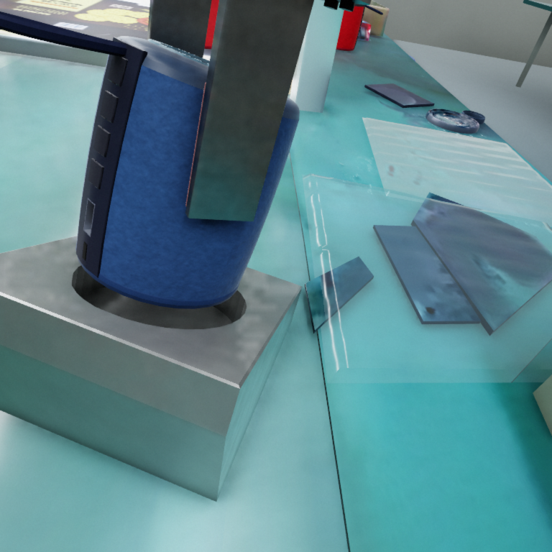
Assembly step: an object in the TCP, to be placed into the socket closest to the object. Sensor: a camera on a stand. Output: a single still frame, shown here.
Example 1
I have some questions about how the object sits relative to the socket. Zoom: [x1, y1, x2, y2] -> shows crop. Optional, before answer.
[20, 70, 320, 370]
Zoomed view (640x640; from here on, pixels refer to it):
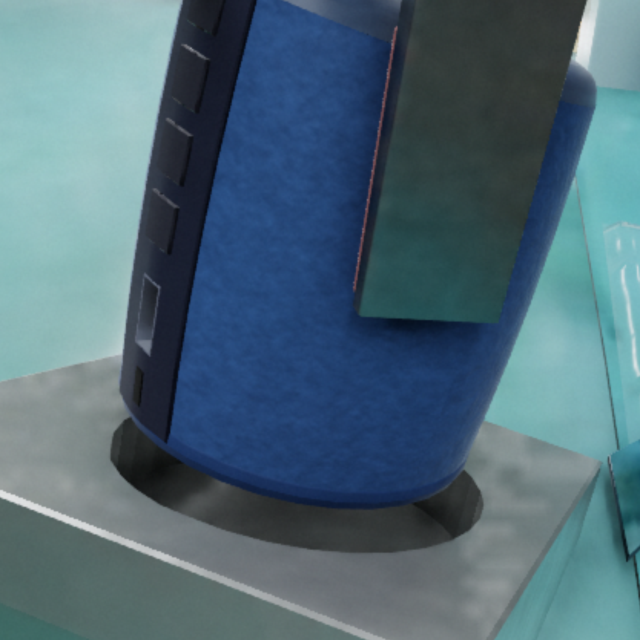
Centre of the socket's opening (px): (307, 464)
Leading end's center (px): (302, 415)
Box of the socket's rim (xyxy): [110, 396, 483, 552]
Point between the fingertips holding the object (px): (358, 220)
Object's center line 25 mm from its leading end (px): (330, 312)
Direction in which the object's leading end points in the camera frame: [-0.34, 0.85, 0.40]
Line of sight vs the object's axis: 63°
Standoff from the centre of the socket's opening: 6.8 mm
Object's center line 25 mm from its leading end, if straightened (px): (325, 306)
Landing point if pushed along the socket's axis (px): (296, 443)

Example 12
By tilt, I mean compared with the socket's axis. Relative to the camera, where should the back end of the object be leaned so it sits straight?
Away from the camera

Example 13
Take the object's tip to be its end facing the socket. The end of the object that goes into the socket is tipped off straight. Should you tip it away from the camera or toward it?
toward

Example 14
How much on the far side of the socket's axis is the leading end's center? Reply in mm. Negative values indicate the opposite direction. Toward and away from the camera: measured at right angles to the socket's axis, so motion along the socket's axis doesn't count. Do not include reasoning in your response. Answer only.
10.8

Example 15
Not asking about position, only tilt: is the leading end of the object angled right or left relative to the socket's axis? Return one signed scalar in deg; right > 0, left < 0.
-3

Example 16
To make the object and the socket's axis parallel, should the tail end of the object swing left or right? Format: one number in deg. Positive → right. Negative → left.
-3
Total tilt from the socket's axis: 8°
